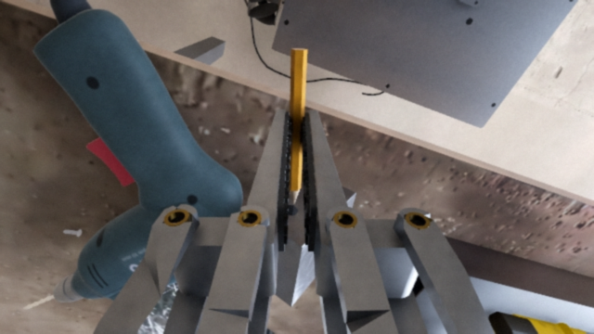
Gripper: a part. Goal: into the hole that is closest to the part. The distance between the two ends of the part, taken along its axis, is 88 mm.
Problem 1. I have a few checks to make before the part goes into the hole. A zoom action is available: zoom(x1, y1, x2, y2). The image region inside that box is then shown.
zoom(240, 140, 340, 240)
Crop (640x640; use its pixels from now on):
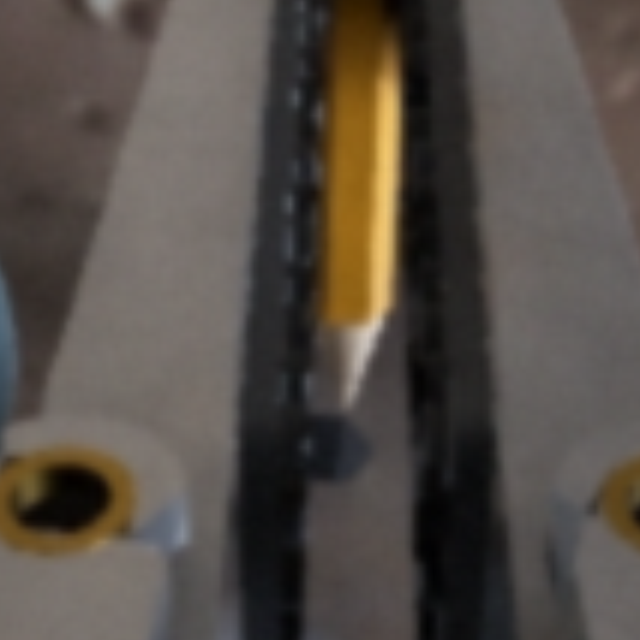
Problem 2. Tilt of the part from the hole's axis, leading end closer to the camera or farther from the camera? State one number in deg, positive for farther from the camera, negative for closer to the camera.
-1
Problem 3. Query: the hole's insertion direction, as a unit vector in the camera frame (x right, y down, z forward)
[-0.12, 0.85, 0.51]
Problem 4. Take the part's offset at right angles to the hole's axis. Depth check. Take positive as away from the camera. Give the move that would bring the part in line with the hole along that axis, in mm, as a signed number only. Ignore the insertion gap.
-3
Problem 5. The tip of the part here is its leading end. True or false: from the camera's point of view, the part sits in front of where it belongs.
False
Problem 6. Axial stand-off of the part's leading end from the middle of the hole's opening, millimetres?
3 mm
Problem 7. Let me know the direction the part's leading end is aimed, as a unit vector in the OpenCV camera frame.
[-0.03, 0.87, 0.48]
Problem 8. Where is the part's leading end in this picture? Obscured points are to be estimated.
[344, 409]
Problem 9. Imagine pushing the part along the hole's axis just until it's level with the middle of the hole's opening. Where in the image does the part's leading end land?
[341, 432]
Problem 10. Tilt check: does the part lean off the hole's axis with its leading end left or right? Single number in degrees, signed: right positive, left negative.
5
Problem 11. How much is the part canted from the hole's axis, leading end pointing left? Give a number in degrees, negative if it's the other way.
-5
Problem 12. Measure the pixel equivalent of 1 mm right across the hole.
10.6
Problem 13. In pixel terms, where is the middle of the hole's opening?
[314, 446]
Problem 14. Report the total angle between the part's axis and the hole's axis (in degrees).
5
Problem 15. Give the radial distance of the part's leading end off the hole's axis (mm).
4
